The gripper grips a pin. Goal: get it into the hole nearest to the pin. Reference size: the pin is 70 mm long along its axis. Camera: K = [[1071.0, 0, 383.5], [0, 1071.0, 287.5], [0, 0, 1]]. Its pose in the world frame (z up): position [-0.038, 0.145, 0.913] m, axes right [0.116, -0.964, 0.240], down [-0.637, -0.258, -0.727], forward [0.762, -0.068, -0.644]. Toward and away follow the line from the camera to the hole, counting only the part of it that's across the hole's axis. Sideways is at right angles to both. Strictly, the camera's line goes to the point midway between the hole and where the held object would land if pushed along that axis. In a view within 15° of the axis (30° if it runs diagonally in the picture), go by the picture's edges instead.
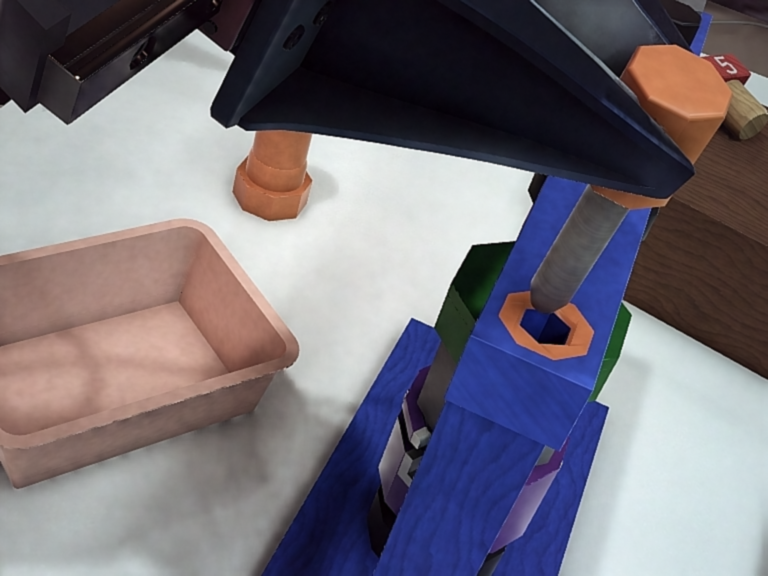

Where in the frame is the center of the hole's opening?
[546, 323]

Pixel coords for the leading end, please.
[542, 303]

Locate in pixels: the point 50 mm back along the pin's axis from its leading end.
[635, 153]

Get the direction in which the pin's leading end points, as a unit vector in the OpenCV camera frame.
[-0.26, 0.60, 0.75]

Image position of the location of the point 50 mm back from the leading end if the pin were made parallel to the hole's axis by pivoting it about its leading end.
[625, 127]

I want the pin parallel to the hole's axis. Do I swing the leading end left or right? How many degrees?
Right, 5°

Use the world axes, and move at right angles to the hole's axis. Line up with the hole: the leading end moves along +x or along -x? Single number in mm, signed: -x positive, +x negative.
2.3

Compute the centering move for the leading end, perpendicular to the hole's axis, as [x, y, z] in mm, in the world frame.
[-2.3, -2.3, 0.0]

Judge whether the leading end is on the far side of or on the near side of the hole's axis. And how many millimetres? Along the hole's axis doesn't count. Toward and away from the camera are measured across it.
Far side, 1.6 mm

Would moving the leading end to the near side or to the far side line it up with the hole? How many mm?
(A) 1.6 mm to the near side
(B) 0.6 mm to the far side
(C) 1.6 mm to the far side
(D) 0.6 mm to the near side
A

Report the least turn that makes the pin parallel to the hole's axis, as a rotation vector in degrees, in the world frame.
[-2, 9, 0]

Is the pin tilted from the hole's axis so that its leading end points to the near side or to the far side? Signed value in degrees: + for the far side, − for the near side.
8

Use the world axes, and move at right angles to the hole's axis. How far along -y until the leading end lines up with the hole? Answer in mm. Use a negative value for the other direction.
2.3

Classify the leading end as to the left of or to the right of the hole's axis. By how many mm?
Left, 2.8 mm

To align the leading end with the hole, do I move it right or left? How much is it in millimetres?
Right, 2.8 mm

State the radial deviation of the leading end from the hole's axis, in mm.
3.2 mm

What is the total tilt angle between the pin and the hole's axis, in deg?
10°
